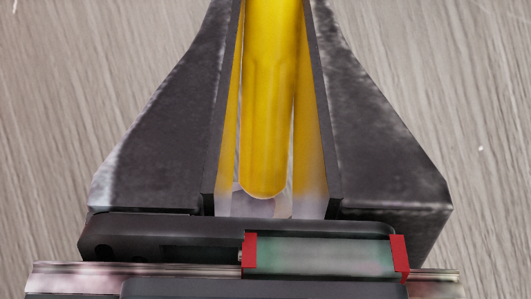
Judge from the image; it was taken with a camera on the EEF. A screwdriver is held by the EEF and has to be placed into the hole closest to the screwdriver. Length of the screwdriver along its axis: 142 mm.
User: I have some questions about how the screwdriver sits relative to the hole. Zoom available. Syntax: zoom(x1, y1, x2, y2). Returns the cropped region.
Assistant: zoom(130, 0, 400, 270)
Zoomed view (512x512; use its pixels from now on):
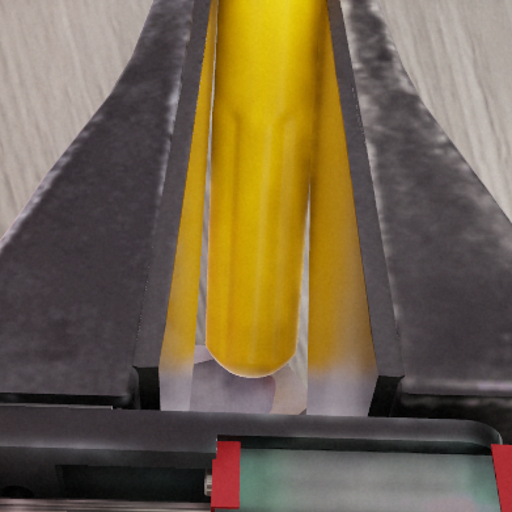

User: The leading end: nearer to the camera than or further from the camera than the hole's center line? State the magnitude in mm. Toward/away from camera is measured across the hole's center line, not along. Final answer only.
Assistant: 3 mm further

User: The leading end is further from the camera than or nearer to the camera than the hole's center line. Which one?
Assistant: further

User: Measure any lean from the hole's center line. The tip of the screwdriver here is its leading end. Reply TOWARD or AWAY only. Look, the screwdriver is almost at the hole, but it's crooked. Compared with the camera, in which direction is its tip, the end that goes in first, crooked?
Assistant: TOWARD

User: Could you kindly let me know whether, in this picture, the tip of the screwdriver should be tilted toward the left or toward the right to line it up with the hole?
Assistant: The tip should be tilted toward the right.

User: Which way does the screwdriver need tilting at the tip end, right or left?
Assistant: Right

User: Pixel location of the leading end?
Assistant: [250, 371]

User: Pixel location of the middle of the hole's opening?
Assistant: [215, 393]

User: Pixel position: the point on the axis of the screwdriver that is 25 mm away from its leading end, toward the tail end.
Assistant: [257, 240]

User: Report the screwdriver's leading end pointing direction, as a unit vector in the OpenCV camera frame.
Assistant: [-0.05, 0.90, 0.43]

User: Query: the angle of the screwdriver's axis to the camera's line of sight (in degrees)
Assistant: 60

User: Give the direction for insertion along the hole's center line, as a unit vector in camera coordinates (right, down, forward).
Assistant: [0.02, 0.87, 0.49]

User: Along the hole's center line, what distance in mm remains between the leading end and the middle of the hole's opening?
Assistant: 3 mm

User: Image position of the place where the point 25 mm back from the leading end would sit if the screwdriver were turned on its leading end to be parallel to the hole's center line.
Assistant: [247, 244]

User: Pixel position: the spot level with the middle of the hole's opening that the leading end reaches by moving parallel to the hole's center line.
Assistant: [251, 383]

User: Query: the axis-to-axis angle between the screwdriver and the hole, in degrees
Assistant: 5
